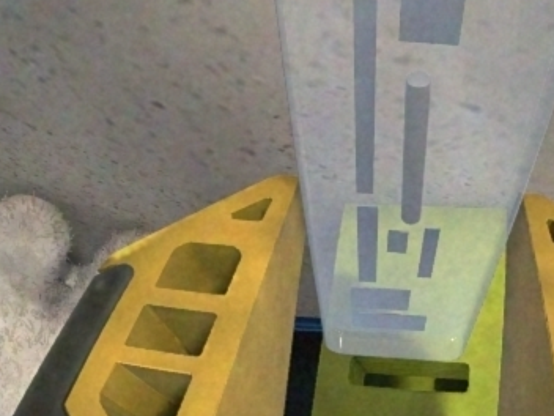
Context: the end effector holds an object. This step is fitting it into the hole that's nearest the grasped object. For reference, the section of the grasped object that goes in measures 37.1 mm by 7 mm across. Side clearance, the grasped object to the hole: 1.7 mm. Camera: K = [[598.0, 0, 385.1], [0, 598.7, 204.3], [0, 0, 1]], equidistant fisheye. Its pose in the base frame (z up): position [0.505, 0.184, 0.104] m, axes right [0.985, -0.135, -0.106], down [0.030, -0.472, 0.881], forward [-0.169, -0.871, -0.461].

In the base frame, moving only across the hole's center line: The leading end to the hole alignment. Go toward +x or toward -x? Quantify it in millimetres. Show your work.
Move to the right ≈ 0.2 mm, along [0.99, 0.00, -0.11]
Move toward the bottom of the picture ≈ -0.3 mm, along [0.11, 0.00, 0.99]
x: 0.2 × 0.99 + -0.3 × 0.11 = 0.2 mm
Answer: +x, 0.2 mm
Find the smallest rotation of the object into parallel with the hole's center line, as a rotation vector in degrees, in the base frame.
[7, 0, 8]
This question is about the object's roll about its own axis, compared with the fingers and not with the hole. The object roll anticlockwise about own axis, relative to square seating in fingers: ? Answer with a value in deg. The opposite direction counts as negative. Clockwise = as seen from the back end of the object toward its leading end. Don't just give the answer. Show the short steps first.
Across its leading end, its midline runs from (332, 343) to (455, 351)
Square in the fingers, that would run from (333, 341) to (455, 352)
So it's rolled about 2° anticlockwise
Answer: 2
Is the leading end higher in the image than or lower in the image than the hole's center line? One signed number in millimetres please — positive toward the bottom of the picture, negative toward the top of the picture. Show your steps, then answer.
Leading end at (394, 347), hole at (408, 374)
Gap along the axis ≈ 36.7 mm
Pushed straight in, it lands at (407, 375)
Its miss has a component of 0.8 px toward the bottom of the picture
Scale that way ≈ 2.91 px/mm
Offset = 0.8 / 2.91 = 0.3 mm
Answer: 0.3
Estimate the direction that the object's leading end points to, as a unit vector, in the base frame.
[-0.14, -0.98, 0.13]
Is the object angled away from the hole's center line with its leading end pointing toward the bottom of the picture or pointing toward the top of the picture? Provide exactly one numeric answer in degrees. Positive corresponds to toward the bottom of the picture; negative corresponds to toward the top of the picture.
6
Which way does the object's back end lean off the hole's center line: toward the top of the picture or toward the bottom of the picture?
up
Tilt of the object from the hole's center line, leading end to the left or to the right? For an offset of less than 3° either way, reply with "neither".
left
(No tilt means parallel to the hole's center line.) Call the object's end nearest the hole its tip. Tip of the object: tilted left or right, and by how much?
Left by 9°
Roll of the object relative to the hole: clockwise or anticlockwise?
anticlockwise
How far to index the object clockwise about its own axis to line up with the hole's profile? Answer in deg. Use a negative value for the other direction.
3
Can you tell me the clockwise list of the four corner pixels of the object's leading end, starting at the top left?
(334, 331), (455, 339), (455, 363), (331, 354)
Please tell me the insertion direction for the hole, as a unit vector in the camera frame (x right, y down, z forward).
[0.14, 0.47, 0.87]
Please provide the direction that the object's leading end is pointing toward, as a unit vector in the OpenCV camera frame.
[-0.02, 0.57, 0.82]
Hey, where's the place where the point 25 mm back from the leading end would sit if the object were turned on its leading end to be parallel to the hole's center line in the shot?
(381, 321)
